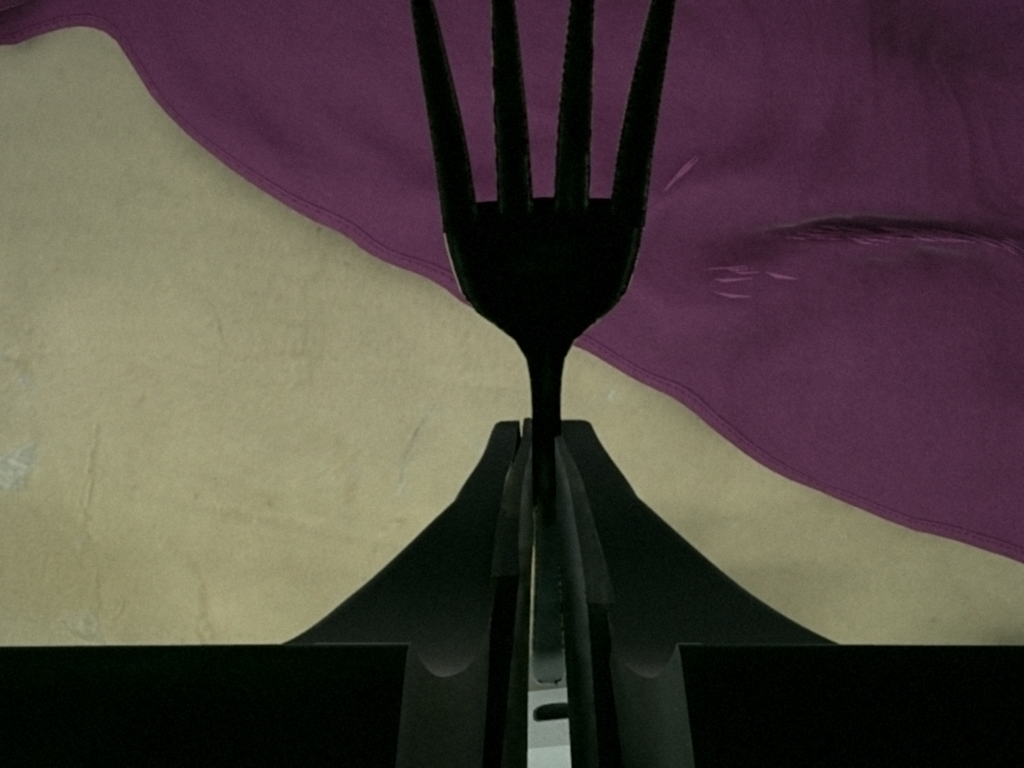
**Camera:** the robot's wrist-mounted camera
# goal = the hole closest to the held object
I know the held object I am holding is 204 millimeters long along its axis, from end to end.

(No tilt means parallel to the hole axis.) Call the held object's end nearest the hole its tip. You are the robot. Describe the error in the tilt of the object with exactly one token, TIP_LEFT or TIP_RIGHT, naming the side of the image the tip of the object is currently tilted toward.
TIP_LEFT

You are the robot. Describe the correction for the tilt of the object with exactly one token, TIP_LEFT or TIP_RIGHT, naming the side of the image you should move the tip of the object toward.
TIP_RIGHT

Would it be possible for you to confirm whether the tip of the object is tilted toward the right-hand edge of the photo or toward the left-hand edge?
It is tilted toward the left-hand edge.

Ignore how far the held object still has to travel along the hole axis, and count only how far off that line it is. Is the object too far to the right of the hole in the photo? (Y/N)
Y

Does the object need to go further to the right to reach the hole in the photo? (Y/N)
N

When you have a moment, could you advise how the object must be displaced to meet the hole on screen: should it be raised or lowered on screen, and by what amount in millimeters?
Lowered, 3.2 mm
